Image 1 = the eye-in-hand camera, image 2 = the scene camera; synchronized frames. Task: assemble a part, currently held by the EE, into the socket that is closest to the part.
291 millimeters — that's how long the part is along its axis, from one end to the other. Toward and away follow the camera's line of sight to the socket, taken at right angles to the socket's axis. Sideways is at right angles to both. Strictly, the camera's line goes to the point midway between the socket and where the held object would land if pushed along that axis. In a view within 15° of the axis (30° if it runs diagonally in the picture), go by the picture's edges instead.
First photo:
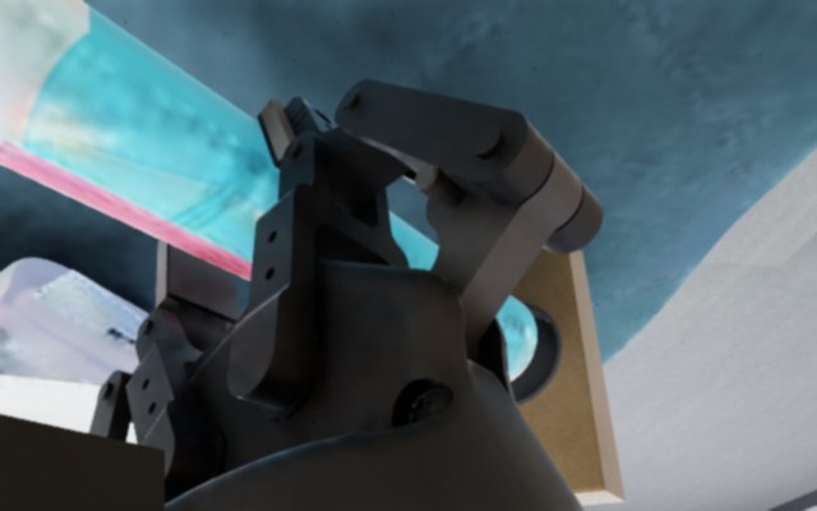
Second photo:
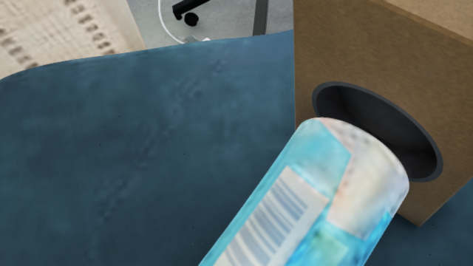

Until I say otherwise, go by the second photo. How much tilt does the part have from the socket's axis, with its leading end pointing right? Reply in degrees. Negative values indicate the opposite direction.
-3

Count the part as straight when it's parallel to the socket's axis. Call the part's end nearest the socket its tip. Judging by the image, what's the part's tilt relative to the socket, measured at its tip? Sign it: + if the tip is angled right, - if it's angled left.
-3°

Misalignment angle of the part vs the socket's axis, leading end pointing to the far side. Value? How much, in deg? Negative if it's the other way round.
4
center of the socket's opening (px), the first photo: [507, 353]
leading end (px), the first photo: [495, 343]
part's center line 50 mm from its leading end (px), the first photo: [429, 305]
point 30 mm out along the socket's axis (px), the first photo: [474, 328]
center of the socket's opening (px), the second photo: [371, 134]
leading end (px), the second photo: [353, 155]
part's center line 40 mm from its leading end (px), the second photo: [296, 240]
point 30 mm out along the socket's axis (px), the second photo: [327, 192]
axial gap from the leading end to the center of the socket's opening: 11.9 mm
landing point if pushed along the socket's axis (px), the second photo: [370, 133]
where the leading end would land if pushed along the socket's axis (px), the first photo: [508, 352]
